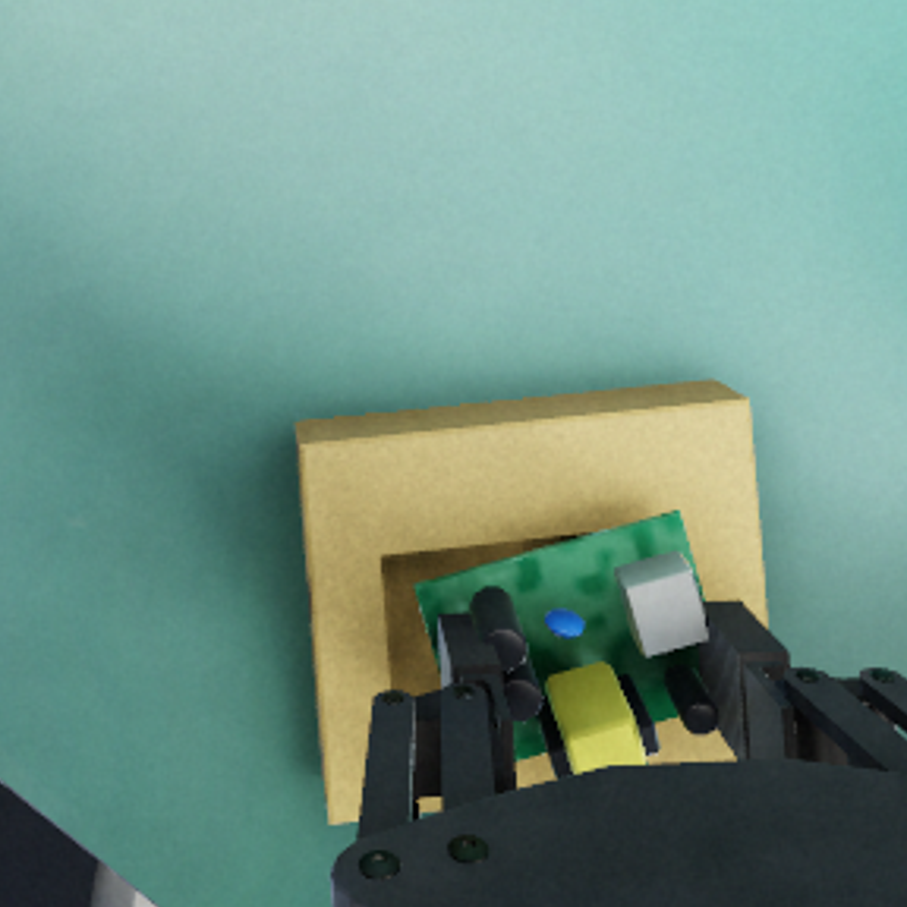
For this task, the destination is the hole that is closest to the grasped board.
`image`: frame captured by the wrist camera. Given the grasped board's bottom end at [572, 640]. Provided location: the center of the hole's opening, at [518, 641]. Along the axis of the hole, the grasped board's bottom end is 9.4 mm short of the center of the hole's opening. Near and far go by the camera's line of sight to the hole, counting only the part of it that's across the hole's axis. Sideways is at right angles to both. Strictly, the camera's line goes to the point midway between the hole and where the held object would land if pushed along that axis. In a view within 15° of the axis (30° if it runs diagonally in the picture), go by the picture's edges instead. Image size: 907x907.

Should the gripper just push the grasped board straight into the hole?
No. Swing the grasped board's tail end 7 degrees right and 2 degrees to the near side, pivoting on its leading end. Roll it 12 degrees clockwise, as seen from its tail end. Shift the grasped board 8 mm left. Then slide it straight in.

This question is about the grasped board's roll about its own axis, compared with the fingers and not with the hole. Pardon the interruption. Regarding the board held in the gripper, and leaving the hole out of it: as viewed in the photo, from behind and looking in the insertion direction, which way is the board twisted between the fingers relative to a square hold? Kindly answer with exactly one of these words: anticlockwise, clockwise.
anticlockwise

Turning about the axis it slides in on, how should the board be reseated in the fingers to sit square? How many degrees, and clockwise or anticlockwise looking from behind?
13 degrees clockwise

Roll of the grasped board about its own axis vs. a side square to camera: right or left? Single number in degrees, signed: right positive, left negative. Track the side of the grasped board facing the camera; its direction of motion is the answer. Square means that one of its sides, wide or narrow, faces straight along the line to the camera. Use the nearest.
6
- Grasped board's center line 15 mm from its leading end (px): [595, 695]
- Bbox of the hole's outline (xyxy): [380, 527, 655, 757]
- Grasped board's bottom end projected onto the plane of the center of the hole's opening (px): [556, 615]
